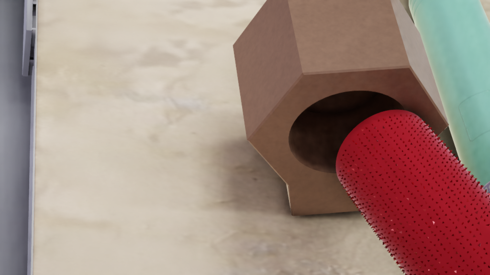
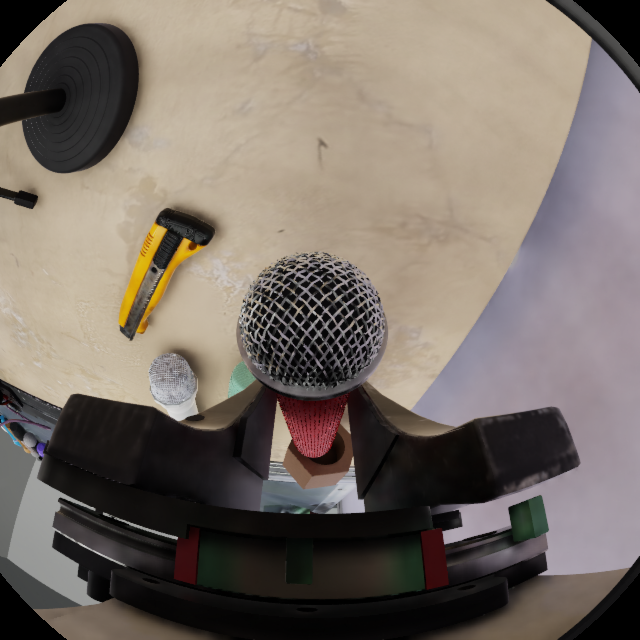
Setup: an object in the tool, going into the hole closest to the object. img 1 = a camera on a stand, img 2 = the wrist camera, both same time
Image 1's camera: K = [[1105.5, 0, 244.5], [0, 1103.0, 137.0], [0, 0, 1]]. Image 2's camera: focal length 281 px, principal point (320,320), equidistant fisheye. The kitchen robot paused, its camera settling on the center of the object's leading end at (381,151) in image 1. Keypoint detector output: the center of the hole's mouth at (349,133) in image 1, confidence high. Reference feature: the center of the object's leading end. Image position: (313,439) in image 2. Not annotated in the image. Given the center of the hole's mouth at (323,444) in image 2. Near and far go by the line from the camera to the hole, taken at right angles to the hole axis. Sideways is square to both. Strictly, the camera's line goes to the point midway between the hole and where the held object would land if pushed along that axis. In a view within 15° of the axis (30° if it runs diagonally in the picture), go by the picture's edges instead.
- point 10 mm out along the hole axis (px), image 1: (353,153)
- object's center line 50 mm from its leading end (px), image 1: (446,233)
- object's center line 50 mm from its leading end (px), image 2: (313,428)
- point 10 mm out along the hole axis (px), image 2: (326,441)
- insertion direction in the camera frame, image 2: [-0.21, 0.75, 0.63]
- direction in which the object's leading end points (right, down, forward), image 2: [-0.02, 0.57, 0.82]
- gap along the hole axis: 6.0 mm
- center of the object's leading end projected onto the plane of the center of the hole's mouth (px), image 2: (312,442)
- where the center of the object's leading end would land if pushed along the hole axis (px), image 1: (378,139)
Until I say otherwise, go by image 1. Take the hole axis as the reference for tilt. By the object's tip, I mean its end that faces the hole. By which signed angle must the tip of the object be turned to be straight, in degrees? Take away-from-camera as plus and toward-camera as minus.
-8.8°
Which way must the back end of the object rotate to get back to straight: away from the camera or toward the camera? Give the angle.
Away from the camera, 8.8°
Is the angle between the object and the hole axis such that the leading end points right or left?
left
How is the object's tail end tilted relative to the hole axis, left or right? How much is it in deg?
right, 16.4°
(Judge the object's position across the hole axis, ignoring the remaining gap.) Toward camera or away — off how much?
7.3 mm away from the camera.
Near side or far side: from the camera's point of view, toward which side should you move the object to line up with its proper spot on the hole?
Near side
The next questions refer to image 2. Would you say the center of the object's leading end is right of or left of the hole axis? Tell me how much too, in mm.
left, 12.0 mm
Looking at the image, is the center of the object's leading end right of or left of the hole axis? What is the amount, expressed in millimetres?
left, 12.0 mm
